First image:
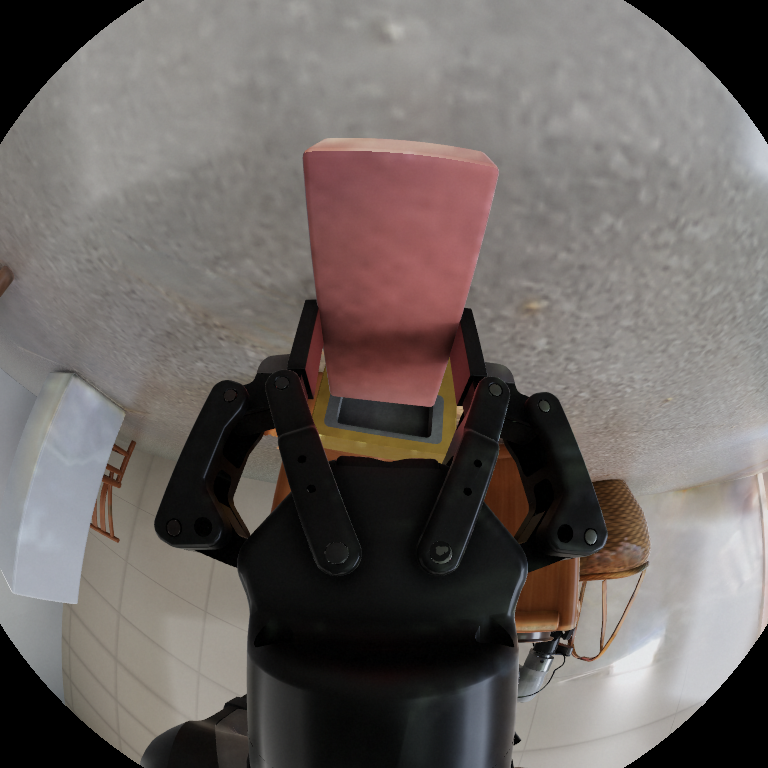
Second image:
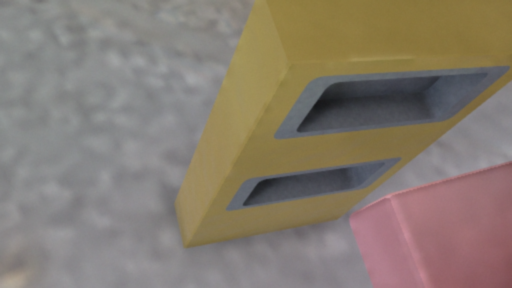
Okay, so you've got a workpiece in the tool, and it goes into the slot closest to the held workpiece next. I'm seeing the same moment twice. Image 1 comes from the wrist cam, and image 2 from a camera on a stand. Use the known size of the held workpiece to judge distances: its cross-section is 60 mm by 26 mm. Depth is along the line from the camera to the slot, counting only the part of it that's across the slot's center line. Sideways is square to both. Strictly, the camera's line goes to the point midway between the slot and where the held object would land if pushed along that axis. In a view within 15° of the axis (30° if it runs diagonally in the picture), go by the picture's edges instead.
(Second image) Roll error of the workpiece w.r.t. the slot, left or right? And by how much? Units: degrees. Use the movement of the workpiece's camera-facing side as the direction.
left, 1°
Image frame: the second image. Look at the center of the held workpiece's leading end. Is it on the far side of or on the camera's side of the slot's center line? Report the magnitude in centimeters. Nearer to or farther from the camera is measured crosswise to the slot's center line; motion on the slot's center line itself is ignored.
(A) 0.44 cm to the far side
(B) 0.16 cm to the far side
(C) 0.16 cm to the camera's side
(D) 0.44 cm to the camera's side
A
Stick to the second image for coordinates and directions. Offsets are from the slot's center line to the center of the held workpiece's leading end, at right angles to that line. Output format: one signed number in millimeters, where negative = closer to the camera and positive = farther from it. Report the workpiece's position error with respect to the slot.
4.4
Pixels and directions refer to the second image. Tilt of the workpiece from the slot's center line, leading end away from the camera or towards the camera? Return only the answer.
towards
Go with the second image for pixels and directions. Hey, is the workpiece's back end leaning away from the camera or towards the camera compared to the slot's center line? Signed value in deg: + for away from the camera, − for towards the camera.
7
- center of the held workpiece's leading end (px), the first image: (383, 385)
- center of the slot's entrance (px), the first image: (386, 410)
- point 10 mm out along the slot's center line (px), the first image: (388, 404)
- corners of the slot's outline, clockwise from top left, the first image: (343, 383), (433, 398), (431, 438), (335, 422)
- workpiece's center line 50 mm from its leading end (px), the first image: (388, 321)
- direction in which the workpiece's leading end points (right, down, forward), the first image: [-0.05, 0.59, 0.80]
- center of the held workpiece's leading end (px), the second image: (439, 184)
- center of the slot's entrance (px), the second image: (392, 102)
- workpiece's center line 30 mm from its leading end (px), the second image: (479, 276)
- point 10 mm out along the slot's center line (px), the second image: (404, 128)
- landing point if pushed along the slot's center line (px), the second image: (402, 103)
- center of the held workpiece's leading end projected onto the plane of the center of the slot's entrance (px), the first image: (379, 407)
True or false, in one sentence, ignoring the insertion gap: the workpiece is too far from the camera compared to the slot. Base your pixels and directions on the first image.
True, it is too far from the camera.
